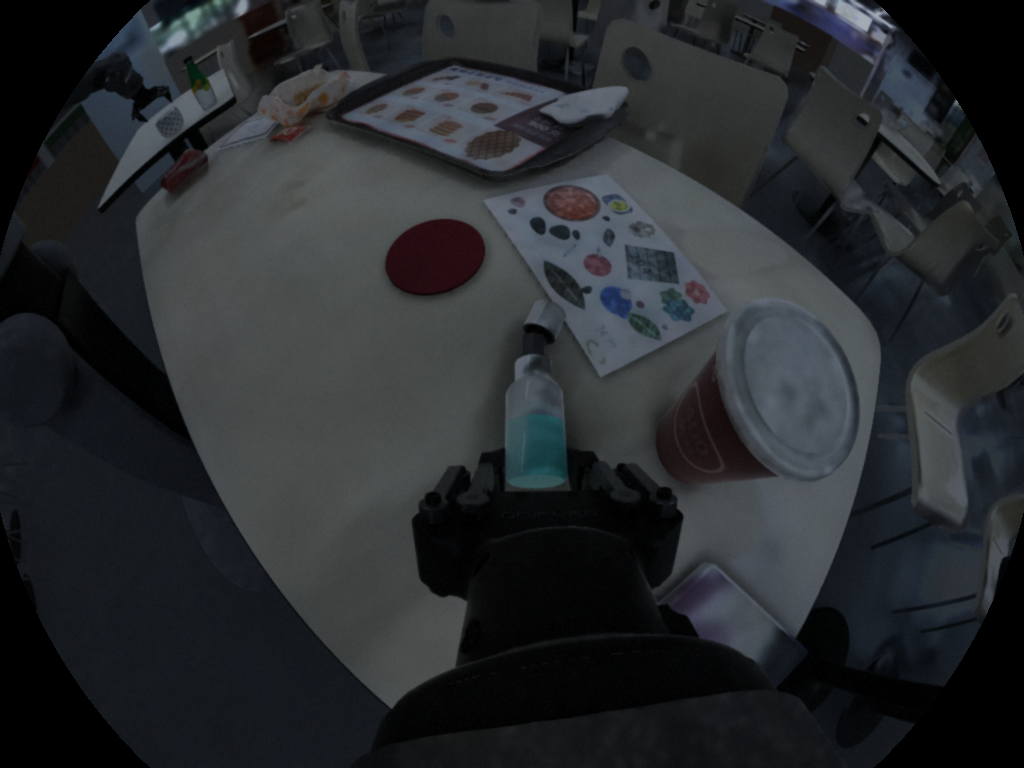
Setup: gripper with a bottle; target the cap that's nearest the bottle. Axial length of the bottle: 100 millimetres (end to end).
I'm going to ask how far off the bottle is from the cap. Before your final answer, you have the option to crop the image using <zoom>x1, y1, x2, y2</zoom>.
<zoom>460, 310, 590, 440</zoom>
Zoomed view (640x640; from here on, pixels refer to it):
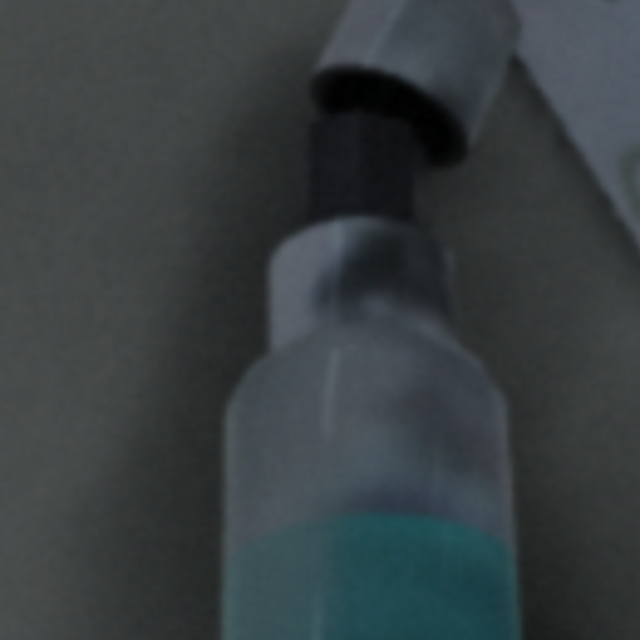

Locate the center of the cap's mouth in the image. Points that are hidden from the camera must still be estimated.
(388, 118)

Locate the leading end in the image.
(357, 152)

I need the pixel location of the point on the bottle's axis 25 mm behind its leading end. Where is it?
(362, 301)

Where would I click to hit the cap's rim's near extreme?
(404, 86)

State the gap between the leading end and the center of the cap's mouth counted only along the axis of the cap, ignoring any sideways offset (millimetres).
6.9 mm

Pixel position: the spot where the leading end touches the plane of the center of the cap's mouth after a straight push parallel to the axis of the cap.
(375, 113)

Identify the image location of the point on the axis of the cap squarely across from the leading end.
(369, 157)

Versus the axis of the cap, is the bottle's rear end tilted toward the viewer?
yes

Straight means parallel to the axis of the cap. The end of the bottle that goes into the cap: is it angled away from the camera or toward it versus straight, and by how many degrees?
Away from the camera, 12.9°

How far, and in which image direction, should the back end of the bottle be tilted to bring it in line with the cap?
22.4° to the left
